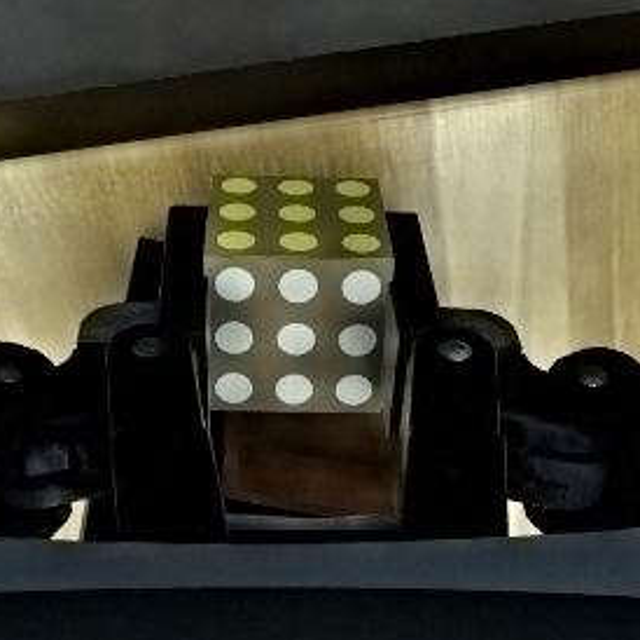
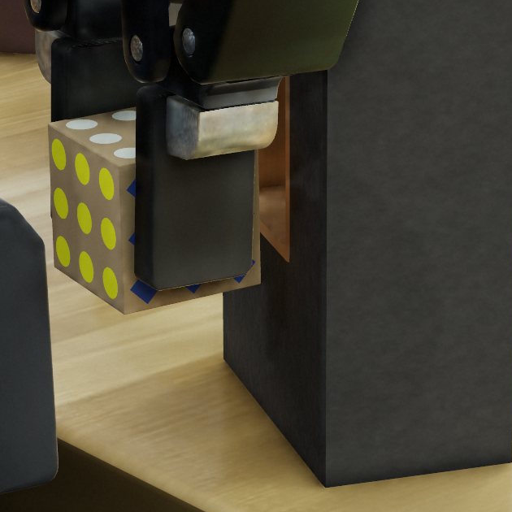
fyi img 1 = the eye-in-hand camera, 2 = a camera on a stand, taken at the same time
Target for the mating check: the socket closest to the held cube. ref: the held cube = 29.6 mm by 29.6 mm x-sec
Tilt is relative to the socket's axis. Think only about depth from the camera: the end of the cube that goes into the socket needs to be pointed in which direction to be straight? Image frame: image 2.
Toward the camera

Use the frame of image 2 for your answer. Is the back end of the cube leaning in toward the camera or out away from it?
toward

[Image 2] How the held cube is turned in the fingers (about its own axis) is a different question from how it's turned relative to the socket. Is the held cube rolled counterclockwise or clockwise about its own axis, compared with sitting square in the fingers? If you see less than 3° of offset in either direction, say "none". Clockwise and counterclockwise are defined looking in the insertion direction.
none

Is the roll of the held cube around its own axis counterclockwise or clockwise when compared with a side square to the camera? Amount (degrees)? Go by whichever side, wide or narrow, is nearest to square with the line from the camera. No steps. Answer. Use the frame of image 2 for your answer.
Clockwise, 22°

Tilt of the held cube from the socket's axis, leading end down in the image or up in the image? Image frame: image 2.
Up

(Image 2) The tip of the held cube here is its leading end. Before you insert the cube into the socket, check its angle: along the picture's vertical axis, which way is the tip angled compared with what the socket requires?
Up

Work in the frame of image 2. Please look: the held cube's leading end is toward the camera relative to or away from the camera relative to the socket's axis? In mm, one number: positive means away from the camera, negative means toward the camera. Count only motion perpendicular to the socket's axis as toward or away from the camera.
-7.7

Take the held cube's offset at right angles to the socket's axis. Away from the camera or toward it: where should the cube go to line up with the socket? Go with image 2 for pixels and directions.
Away from it
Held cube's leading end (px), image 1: [291, 363]
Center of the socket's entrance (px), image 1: [334, 443]
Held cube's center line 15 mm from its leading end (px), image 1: [294, 290]
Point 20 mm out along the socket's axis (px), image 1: [366, 353]
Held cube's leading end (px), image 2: [222, 189]
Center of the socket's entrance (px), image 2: [258, 135]
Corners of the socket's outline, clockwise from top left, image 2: [232, 26], [285, 75], [285, 247], [233, 191]
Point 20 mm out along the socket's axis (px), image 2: [159, 145]
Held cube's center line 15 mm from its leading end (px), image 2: [153, 203]
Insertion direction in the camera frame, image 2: [0.95, -0.11, 0.30]
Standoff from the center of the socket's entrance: 10.5 mm
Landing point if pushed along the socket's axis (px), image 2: [274, 184]
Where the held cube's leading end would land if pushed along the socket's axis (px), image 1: [276, 409]
